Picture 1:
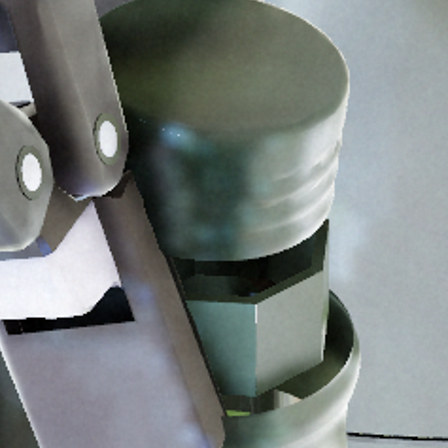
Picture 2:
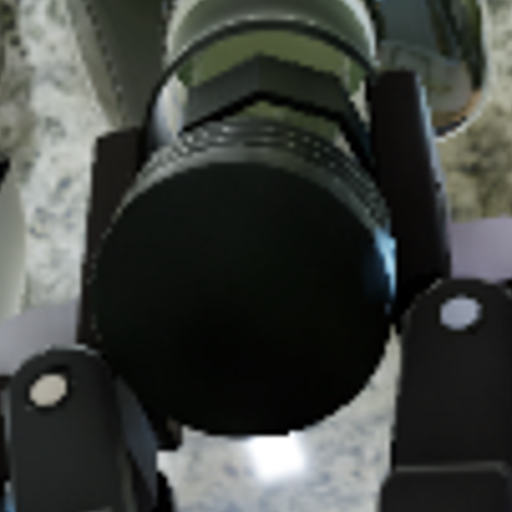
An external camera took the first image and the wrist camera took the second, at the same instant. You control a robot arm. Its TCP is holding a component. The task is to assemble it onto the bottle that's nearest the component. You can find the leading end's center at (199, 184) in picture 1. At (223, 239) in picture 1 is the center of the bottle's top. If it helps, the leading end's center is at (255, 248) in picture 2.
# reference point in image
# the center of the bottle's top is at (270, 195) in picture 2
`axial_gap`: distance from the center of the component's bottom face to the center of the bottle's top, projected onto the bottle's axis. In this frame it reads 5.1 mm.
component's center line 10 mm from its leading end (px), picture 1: (208, 112)
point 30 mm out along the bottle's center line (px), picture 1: (221, 22)
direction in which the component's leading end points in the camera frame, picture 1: [-0.11, 0.83, 0.55]
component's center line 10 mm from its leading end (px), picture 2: (246, 283)
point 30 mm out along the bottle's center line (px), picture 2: (270, 320)
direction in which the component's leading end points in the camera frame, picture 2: [0.09, -0.20, 0.98]
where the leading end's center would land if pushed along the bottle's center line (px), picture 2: (255, 229)
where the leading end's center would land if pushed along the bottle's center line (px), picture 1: (199, 219)
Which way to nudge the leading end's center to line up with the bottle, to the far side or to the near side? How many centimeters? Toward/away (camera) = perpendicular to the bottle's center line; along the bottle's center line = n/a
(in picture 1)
near side, 0.39 cm
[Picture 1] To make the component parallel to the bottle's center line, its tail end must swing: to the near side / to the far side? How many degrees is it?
near side, 2°
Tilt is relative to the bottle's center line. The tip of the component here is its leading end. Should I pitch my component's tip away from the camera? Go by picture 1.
Yes.
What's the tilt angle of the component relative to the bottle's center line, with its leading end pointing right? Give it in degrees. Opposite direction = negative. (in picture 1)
-6
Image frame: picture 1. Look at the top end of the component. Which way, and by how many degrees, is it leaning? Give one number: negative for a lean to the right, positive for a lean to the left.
-6°
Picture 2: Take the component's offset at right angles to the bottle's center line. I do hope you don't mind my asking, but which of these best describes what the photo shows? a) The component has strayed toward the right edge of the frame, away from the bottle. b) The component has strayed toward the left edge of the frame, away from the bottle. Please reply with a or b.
b
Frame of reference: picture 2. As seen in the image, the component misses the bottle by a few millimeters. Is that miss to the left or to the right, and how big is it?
To the left, 1.7 mm
